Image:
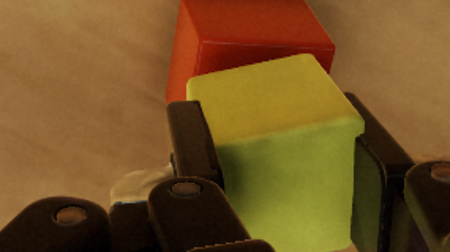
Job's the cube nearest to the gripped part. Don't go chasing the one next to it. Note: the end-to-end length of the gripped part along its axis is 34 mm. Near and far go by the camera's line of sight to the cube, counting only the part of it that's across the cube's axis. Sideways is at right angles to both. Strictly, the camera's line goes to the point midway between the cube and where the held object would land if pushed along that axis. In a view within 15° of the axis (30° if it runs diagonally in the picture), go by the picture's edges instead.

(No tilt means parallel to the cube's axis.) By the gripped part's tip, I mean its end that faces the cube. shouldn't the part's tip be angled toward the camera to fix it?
yes
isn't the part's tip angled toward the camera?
no
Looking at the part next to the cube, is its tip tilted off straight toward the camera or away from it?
Its tip is tilted off away from the camera.
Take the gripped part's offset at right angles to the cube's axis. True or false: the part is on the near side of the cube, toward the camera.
True
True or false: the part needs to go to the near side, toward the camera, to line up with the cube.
False
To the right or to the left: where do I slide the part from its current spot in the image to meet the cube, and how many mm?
To the right, 3.6 mm
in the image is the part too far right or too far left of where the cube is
too far left
